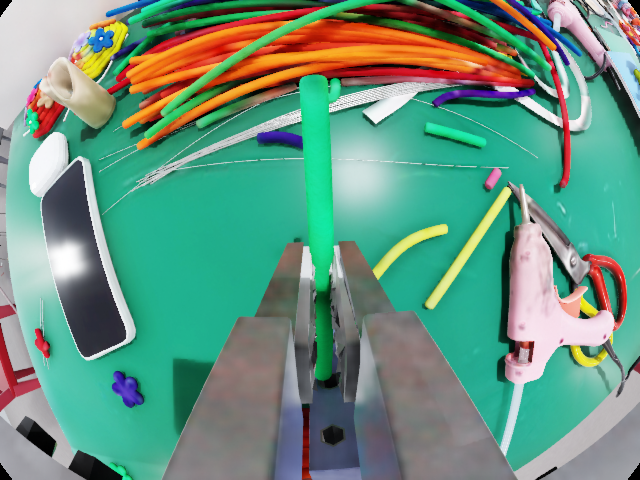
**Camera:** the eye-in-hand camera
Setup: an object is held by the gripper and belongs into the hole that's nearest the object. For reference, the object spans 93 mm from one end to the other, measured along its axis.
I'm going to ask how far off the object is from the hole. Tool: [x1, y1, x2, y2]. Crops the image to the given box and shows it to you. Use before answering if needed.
[250, 320, 360, 430]
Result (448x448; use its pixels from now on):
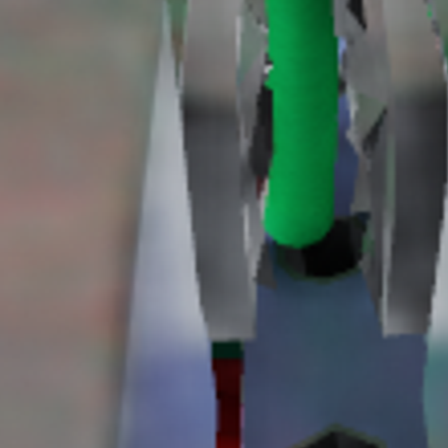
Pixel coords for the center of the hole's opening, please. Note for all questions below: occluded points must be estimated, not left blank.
(324, 247)
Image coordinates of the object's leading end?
(298, 227)
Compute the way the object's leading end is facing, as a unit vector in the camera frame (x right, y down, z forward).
[0.03, 0.91, 0.41]
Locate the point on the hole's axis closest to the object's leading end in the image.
(321, 228)
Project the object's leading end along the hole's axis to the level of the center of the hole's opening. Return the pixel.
(301, 245)
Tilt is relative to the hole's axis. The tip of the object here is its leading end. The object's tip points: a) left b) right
a
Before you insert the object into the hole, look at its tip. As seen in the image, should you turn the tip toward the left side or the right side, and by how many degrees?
The right side, 4 degrees
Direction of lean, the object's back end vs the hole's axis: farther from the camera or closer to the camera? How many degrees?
Closer, 5°
